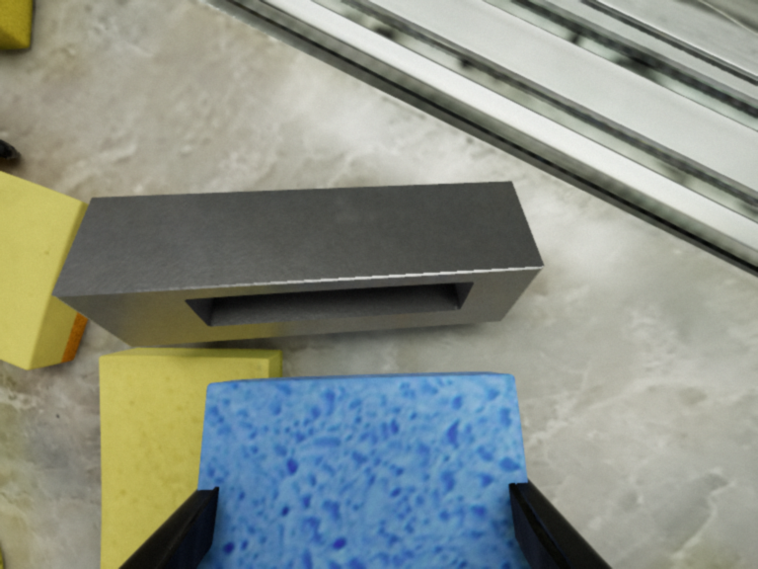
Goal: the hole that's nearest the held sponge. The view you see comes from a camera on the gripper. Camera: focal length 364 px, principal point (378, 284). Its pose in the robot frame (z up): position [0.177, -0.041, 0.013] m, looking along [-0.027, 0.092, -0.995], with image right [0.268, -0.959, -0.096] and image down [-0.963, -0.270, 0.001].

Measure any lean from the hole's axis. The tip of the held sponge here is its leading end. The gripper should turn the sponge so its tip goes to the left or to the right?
So the tip goes to the left.
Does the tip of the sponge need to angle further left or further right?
Further left
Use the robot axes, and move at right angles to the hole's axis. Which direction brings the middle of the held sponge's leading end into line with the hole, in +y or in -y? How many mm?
+y, 6.2 mm
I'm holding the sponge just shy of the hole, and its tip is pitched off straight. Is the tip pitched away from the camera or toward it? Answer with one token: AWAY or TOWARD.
TOWARD
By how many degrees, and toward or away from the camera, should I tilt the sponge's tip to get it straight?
16 degrees, away from the camera.
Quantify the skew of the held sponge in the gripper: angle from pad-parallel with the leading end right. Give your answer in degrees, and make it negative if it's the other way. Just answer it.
-1
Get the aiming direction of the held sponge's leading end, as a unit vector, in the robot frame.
[0.92, 0.31, -0.25]
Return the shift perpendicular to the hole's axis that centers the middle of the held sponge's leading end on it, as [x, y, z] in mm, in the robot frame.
[-1.3, 6.2, 2.5]
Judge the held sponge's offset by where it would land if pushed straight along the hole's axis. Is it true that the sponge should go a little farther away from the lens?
No
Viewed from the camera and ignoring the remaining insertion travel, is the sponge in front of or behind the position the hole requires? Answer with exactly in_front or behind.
behind
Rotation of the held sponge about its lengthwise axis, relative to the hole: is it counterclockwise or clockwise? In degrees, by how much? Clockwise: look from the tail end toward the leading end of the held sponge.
counterclockwise, 1 deg
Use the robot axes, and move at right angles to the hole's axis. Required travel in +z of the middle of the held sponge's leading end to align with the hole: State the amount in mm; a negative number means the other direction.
2.5
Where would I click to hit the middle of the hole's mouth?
(335, 305)
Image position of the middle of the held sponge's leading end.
(363, 374)
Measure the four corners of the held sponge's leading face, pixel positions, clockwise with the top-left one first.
(206, 378), (514, 369), (493, 370), (229, 378)
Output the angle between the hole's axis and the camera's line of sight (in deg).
62 deg
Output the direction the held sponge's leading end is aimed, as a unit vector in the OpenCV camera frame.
[-0.03, -0.97, 0.25]
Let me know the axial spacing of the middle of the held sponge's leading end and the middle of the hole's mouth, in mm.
20.3 mm
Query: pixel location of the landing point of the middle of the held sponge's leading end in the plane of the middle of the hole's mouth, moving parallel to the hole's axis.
(358, 306)
